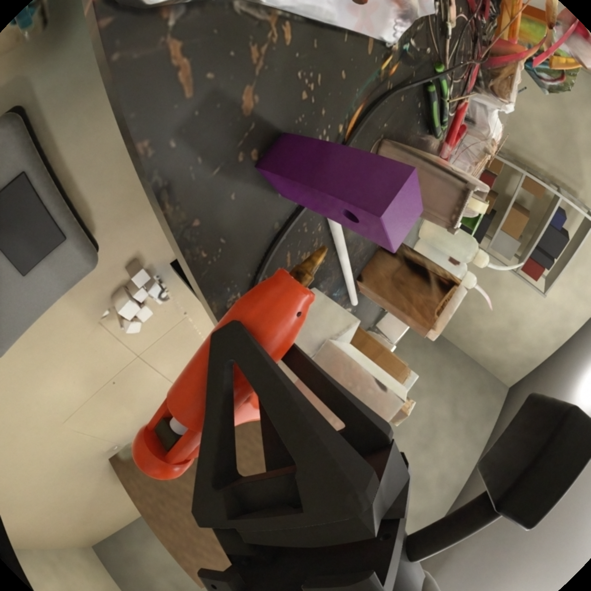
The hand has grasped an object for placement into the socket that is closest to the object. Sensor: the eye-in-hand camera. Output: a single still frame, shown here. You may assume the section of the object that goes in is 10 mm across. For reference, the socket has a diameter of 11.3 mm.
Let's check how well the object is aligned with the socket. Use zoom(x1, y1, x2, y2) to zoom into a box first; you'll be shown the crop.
zoom(260, 160, 410, 310)
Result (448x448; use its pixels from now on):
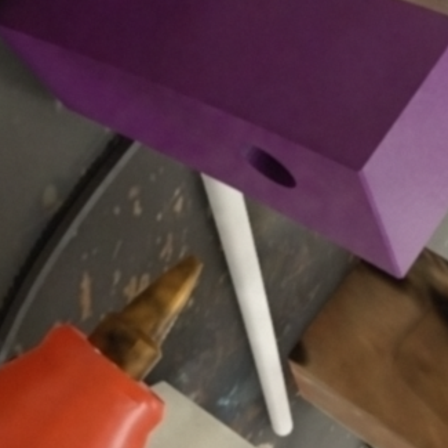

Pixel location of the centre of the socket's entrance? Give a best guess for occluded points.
[266, 165]

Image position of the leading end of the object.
[196, 259]

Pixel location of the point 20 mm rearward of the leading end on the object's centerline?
[108, 366]

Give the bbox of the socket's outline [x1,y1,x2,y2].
[237, 142, 296, 188]

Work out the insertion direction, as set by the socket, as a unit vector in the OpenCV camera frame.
[0.60, -0.80, -0.06]

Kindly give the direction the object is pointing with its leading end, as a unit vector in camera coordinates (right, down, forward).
[0.64, -0.77, -0.09]

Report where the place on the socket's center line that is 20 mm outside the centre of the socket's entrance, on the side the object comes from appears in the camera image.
[193, 264]

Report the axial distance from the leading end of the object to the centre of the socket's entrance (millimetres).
20.6

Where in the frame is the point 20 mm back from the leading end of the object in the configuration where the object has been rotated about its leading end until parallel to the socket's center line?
[114, 370]

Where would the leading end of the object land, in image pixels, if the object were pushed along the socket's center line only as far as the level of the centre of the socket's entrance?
[277, 151]

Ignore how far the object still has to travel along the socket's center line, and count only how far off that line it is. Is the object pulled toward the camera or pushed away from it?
pulled

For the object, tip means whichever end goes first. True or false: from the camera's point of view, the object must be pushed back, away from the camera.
True

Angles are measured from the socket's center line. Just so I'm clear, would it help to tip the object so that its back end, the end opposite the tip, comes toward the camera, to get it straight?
Yes

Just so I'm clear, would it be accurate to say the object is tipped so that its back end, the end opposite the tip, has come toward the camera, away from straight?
No

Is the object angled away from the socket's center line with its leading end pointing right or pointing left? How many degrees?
3.0° right

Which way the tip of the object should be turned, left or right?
It should be turned to the left.
